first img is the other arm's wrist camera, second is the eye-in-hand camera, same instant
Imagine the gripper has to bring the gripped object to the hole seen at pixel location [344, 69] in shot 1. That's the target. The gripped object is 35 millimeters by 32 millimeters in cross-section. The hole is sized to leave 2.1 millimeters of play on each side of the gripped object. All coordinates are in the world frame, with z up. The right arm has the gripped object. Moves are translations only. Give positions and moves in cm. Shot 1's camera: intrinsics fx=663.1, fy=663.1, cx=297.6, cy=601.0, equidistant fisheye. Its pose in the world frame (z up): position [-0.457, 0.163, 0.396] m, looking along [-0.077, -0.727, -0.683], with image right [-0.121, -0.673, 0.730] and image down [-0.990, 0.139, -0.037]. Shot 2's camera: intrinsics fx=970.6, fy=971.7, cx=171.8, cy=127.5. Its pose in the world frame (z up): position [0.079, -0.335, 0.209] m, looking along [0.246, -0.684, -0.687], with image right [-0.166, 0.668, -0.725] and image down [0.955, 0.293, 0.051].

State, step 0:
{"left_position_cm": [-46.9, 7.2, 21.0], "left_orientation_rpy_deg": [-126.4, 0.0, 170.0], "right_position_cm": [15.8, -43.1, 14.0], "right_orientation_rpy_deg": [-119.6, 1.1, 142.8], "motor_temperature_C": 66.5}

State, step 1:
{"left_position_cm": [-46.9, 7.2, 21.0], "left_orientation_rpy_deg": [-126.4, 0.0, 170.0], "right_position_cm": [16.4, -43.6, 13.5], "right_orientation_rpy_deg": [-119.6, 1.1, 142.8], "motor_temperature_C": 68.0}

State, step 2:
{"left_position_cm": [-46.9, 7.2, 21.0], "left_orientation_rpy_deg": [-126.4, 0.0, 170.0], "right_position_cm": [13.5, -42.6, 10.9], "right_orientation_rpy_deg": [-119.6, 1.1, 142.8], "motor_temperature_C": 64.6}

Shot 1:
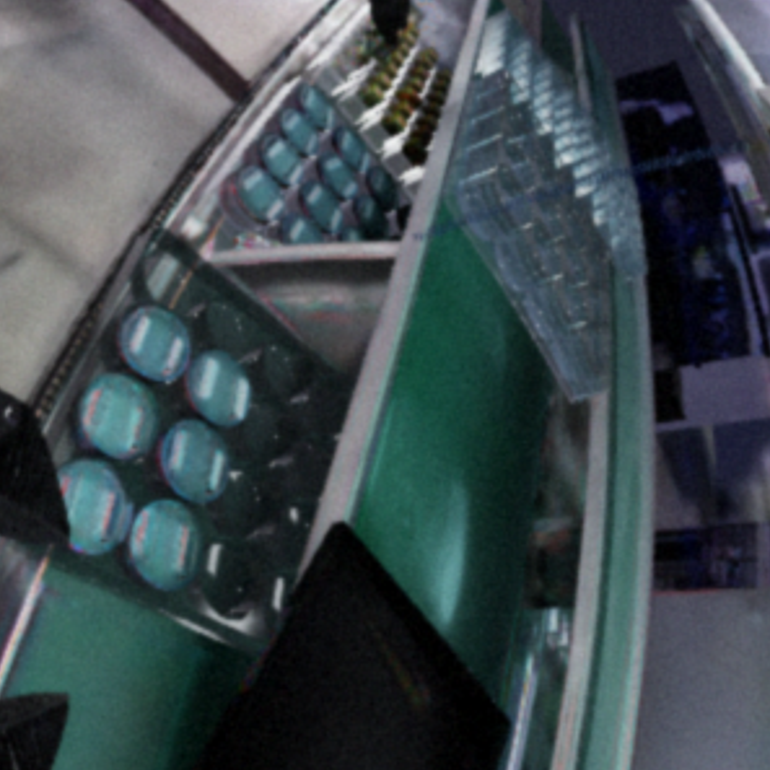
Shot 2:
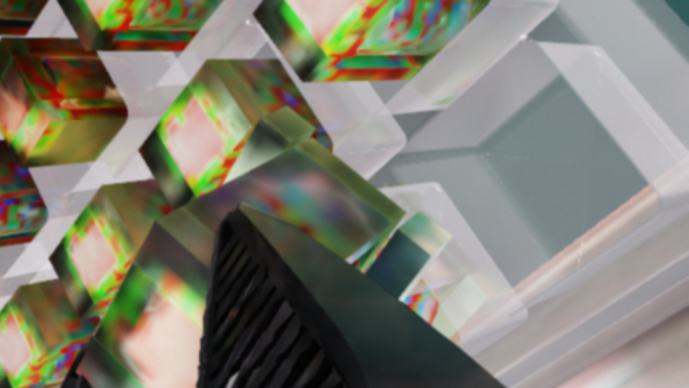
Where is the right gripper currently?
[13.5, -42.6, 10.9]

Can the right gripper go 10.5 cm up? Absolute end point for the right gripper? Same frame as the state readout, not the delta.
[13.5, -42.6, 21.4]
